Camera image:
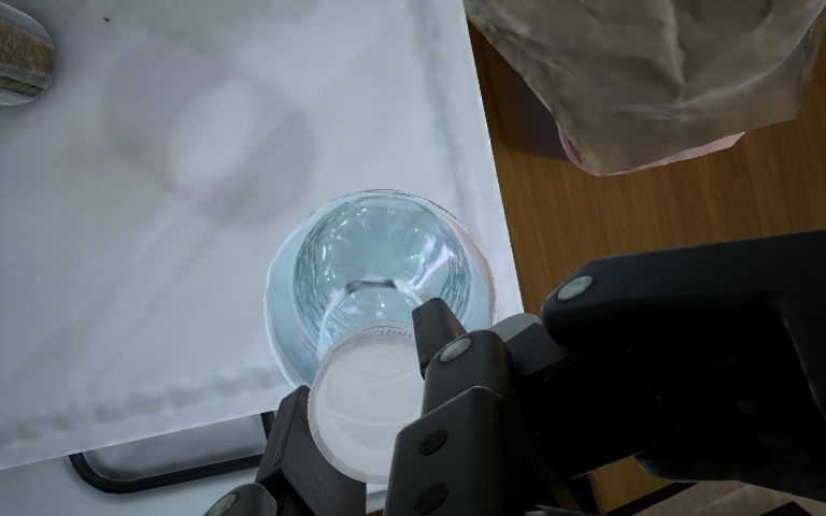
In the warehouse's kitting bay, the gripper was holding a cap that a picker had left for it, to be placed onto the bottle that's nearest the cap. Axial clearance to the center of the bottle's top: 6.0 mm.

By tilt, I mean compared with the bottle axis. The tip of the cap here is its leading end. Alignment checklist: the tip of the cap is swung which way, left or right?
right

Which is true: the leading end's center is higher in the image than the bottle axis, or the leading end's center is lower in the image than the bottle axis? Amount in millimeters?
Lower, 8 mm

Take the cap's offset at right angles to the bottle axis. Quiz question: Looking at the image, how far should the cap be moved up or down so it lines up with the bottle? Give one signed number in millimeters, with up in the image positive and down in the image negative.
+8 mm
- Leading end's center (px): [386, 391]
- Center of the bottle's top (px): [377, 345]
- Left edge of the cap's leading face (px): [314, 390]
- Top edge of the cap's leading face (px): [386, 319]
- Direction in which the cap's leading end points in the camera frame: [0.02, -0.08, 1.00]
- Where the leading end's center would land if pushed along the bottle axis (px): [386, 383]
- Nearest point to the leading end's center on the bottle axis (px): [376, 352]
